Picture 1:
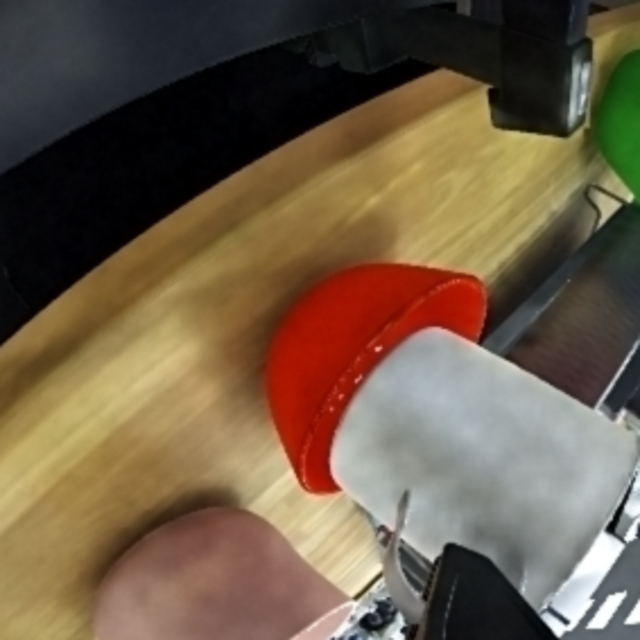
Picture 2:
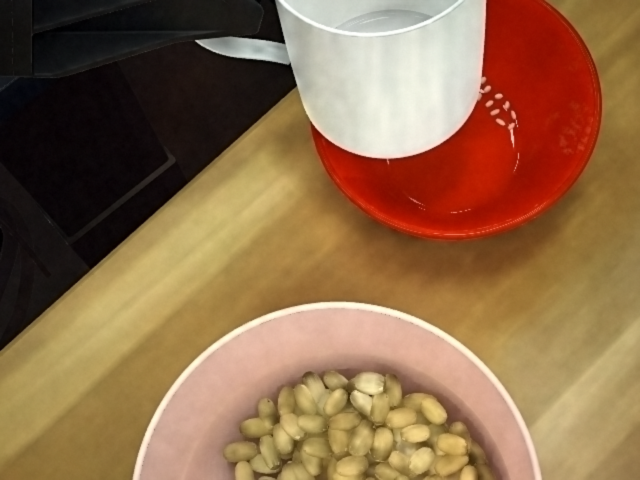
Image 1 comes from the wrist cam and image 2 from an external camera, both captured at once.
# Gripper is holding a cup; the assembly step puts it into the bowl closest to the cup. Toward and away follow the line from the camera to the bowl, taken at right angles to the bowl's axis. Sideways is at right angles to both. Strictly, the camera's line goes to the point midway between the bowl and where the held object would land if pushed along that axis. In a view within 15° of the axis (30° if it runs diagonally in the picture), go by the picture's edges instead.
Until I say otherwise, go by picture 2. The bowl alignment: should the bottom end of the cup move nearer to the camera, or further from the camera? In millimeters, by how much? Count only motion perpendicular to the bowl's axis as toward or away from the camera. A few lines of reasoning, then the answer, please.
Picture 2: leading end at [390, 85], bowl at [452, 101]
Picture 1: leading end at [391, 406], bowl at [401, 394]
Let g be the gap along the axis, d the offset away from picture 2's camera, and s the offset to the right in picture 2
s ≈ -23.0 mm
In picture 2 it looks 6.1 mm out along the axis: 0.46 g + 0.89 d + 0.05 s = 6.1
In picture 1 it looks -0.3 mm out along the axis: 0.95 g - 0.14 d + 0.29 s = -0.3
Solving: g = 7.3 mm, d = 4.3 mm
Final answer: Nearer, 4.3 mm
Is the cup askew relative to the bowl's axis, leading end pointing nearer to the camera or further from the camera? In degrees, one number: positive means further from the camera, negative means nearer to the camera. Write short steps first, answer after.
If it were straight, the cup would be seen about 28° from end-on
It's seen about 34° from end-on
Its tail end leans 34 - 28 = 6° further from the camera, so its leading end points nearer to the camera
Final answer: -6
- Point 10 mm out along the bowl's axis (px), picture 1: [420, 409]
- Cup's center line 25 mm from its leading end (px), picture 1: [447, 444]
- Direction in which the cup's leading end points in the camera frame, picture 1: [-0.74, -0.47, 0.48]
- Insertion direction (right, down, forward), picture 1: [-0.70, -0.56, 0.44]
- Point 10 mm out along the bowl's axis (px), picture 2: [452, 88]
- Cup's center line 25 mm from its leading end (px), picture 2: [386, 45]
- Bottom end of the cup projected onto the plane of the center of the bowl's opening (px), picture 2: [391, 94]
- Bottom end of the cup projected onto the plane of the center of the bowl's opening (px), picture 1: [376, 394]
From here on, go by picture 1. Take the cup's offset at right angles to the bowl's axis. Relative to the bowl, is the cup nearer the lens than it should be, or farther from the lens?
Nearer
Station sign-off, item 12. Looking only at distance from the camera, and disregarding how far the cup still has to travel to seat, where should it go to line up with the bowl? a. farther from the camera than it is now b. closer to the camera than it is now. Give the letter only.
a
